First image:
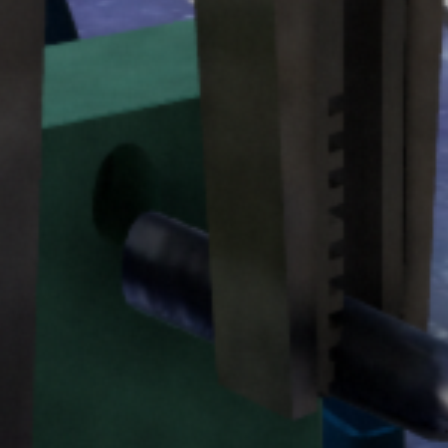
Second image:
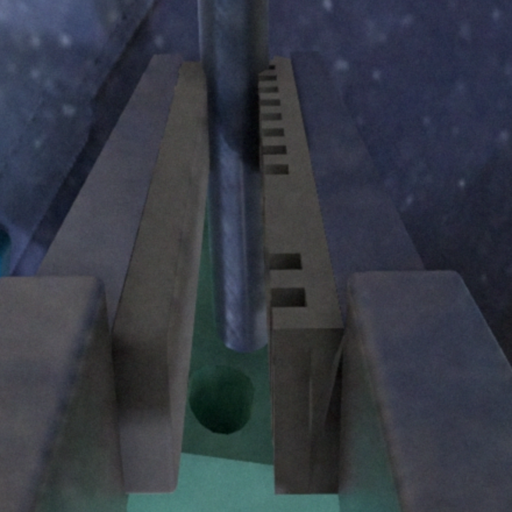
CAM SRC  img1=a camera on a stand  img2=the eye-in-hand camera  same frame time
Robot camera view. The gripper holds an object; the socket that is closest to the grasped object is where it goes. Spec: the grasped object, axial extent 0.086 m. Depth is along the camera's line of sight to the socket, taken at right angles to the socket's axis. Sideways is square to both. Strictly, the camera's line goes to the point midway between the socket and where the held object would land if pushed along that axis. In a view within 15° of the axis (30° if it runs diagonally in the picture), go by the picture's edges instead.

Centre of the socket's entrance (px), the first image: (126, 194)
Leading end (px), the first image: (145, 259)
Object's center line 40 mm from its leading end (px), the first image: (384, 366)
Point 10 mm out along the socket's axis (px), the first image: (166, 222)
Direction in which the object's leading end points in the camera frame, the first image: [-0.70, -0.32, 0.64]
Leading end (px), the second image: (245, 326)
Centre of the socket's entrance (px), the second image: (221, 397)
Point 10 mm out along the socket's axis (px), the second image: (234, 334)
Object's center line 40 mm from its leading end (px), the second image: (236, 31)
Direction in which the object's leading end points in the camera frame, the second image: [0.03, 0.93, 0.37]
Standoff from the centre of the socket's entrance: 8 mm
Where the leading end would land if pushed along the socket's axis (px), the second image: (235, 374)
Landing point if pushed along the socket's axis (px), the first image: (114, 237)
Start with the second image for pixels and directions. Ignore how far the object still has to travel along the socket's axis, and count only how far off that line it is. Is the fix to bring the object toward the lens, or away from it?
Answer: Toward the lens, 5 mm.
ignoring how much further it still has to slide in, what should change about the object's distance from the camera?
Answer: make it closer
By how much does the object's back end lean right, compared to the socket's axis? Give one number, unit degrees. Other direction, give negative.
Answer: -11.4
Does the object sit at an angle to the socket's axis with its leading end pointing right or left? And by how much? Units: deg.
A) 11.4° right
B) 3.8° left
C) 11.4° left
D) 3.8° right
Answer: A
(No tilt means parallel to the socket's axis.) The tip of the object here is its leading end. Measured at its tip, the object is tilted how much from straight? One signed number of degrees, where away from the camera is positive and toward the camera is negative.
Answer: +1.7°
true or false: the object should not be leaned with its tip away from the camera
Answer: true
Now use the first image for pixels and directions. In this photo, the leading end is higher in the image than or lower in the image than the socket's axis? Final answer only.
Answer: Lower
